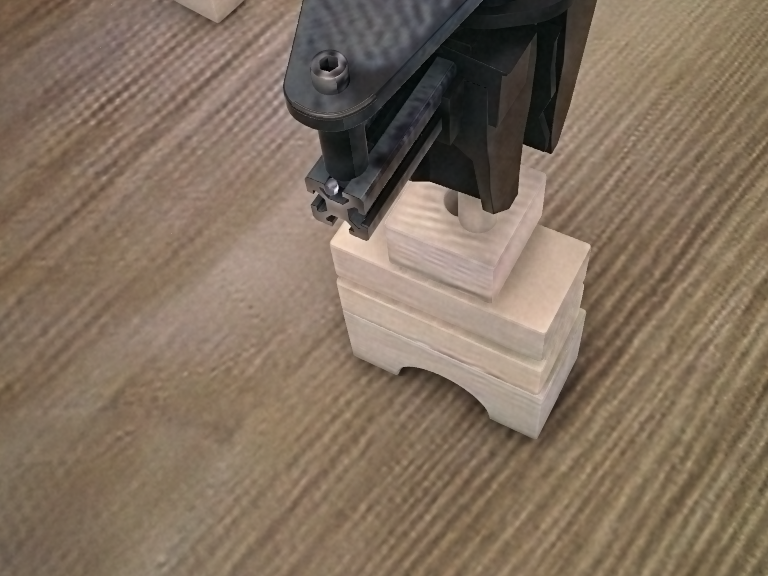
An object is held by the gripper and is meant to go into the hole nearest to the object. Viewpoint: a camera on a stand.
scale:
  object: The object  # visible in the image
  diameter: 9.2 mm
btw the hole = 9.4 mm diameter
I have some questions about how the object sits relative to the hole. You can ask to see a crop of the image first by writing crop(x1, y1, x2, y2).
crop(420, 180, 530, 290)
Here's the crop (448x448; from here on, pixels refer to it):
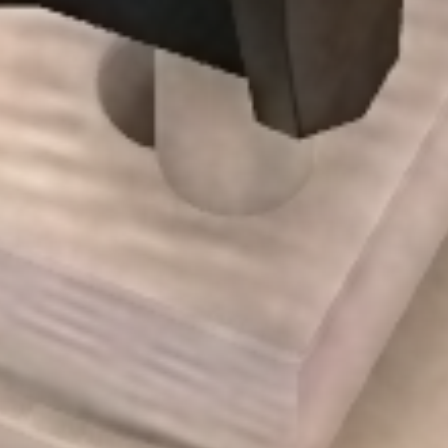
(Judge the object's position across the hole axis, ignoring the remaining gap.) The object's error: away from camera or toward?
Toward the camera.
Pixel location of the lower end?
(236, 153)
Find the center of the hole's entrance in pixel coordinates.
(182, 80)
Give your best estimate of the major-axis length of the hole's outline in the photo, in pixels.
165
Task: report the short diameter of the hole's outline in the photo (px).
132
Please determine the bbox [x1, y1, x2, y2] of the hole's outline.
[99, 14, 265, 147]
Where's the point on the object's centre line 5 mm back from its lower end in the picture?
(238, 102)
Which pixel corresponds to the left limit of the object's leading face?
(155, 152)
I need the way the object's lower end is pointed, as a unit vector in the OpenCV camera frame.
[0.07, 0.51, 0.86]
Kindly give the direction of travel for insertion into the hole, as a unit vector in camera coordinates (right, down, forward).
[0.08, 0.52, 0.85]
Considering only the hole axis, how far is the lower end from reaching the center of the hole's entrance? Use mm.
0 mm
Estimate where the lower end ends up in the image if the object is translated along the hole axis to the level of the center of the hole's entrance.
(236, 156)
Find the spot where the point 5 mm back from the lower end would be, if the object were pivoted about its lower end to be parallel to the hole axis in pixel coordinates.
(237, 101)
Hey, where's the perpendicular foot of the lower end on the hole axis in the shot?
(182, 77)
